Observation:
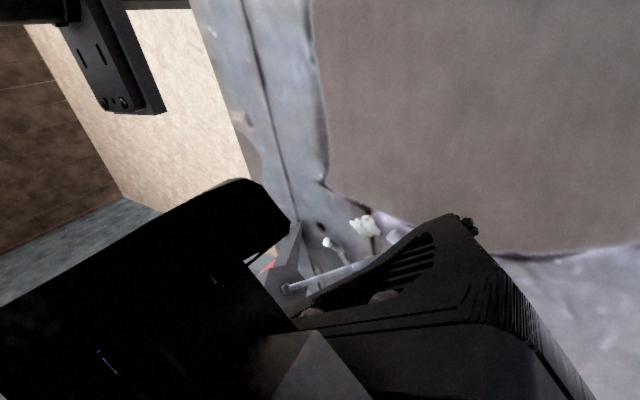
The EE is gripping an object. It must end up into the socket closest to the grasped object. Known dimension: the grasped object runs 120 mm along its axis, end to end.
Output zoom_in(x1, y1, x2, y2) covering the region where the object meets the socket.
zoom_in(230, 260, 330, 360)
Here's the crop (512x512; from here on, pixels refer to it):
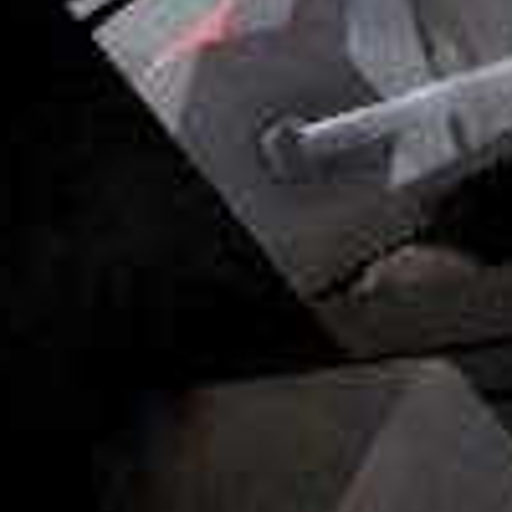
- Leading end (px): [287, 151]
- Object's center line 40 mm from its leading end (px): [486, 83]
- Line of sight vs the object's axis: 33 degrees
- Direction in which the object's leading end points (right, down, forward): [-0.61, 0.40, 0.69]
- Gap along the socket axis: 0.8 mm
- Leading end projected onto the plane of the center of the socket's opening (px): [284, 152]
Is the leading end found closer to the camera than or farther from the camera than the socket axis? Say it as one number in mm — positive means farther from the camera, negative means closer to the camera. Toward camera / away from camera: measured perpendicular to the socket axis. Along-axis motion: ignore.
-0.6
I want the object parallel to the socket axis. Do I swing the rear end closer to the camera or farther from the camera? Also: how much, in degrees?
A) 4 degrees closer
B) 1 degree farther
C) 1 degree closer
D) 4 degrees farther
A
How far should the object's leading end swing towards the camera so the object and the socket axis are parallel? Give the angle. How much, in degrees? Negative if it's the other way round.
-4
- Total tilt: 5 degrees
